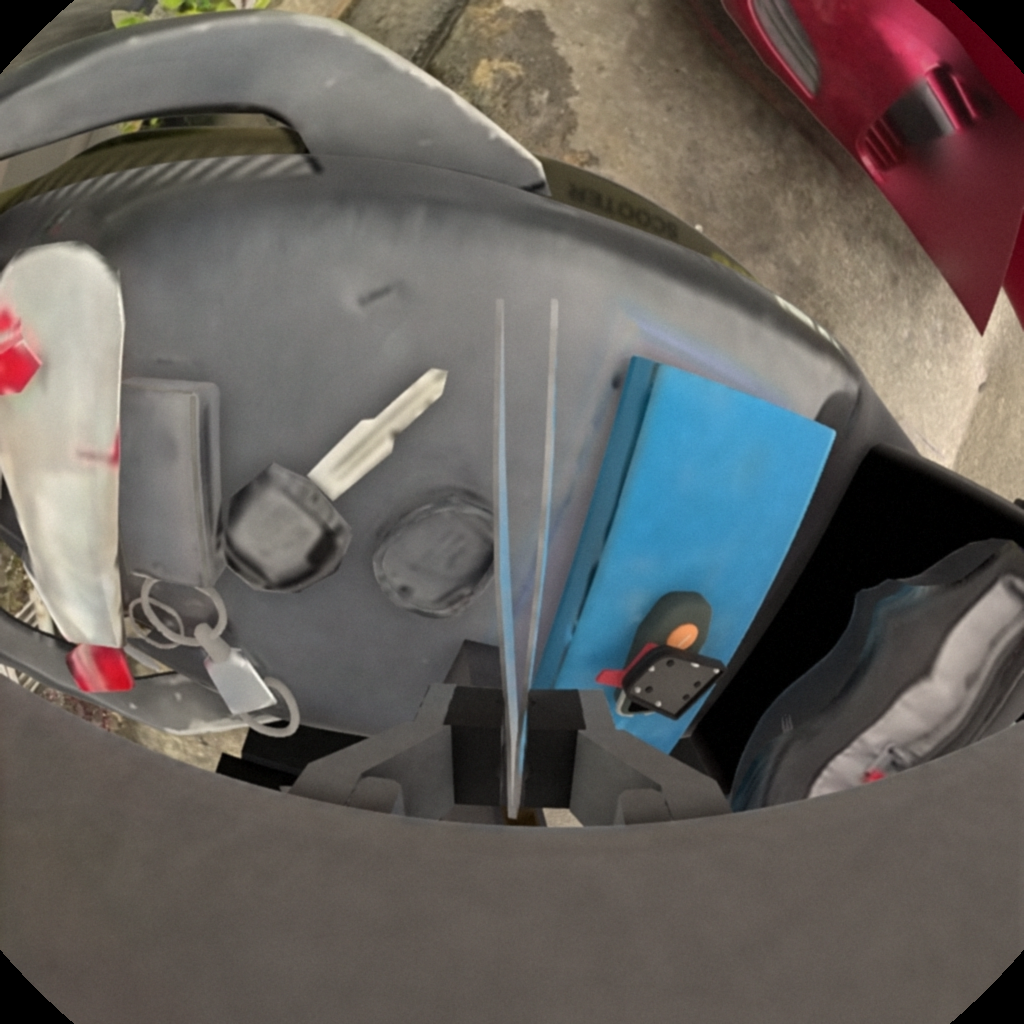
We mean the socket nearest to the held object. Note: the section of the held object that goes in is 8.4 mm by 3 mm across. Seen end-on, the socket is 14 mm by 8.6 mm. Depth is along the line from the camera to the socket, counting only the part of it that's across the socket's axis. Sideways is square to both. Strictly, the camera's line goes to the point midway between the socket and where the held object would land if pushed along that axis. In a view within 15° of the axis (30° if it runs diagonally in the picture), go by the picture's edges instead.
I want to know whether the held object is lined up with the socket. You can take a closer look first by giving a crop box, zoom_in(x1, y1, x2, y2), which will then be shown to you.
zoom_in(430, 690, 630, 890)
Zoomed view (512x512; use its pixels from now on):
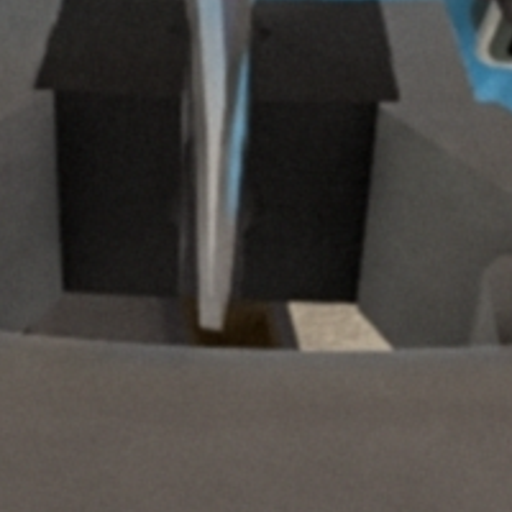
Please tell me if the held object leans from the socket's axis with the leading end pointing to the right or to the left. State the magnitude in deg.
20.3° right
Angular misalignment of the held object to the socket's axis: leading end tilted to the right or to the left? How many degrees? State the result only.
20.3° right
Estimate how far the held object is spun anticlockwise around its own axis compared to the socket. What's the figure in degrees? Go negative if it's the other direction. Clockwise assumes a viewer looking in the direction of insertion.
-21.0
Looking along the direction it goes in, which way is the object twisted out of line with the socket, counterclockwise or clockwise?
It's twisted 21.0° clockwise out of line.
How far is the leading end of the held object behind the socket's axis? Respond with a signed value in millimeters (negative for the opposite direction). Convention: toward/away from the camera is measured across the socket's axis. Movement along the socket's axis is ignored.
-4.3
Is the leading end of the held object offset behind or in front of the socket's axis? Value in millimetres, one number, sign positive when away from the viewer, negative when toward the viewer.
-4.3
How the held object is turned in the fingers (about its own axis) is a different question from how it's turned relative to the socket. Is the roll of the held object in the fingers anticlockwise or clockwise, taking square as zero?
Clockwise
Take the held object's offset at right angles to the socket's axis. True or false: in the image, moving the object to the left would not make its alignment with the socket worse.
False
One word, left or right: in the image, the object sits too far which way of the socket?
left
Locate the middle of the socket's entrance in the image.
(241, 366)
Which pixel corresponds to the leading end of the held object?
(215, 308)
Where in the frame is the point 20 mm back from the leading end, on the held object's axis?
(219, 177)
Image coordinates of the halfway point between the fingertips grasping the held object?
(221, 63)
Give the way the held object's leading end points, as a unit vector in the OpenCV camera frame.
[-0.01, 0.95, 0.31]
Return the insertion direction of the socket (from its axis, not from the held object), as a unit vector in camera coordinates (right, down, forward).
[-0.40, 0.86, 0.33]
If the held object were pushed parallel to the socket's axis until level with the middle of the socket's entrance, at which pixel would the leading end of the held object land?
(174, 354)
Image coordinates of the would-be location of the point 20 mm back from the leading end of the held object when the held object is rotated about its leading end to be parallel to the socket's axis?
(312, 196)
